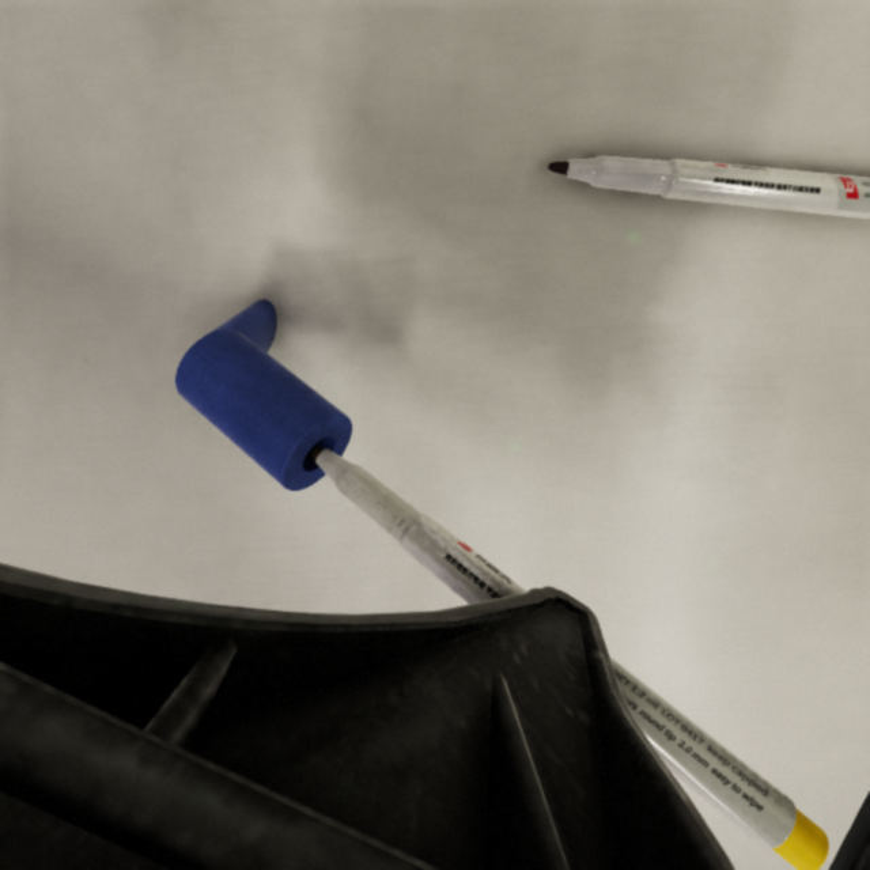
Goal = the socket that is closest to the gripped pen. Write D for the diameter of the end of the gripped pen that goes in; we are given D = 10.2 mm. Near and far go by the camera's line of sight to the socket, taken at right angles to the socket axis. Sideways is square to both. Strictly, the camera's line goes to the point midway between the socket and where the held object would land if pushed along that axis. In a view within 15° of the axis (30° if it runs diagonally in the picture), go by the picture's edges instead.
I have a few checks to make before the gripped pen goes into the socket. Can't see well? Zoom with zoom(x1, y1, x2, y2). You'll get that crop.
zoom(270, 360, 470, 560)
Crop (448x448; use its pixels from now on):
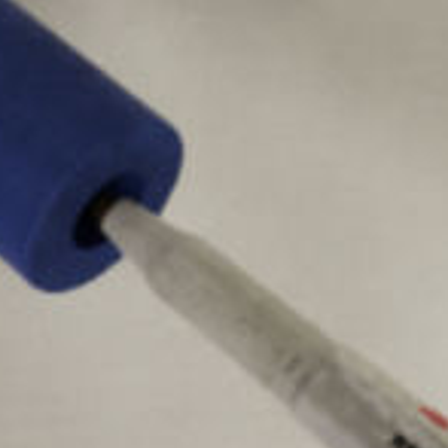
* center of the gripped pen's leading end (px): (98, 201)
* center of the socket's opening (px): (109, 210)
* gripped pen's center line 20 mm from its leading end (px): (235, 312)
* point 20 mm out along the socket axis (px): (237, 315)
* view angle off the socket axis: 64°
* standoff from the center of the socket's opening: 1.0 mm
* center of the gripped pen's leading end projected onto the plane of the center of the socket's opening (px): (92, 196)

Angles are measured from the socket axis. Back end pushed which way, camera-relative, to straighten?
Toward the camera.

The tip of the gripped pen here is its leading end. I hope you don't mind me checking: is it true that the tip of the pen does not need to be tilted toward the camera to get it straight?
Yes

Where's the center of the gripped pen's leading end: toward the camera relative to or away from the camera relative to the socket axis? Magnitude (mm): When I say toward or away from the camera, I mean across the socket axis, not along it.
5.6 mm toward

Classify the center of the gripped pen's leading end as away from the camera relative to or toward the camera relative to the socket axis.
toward
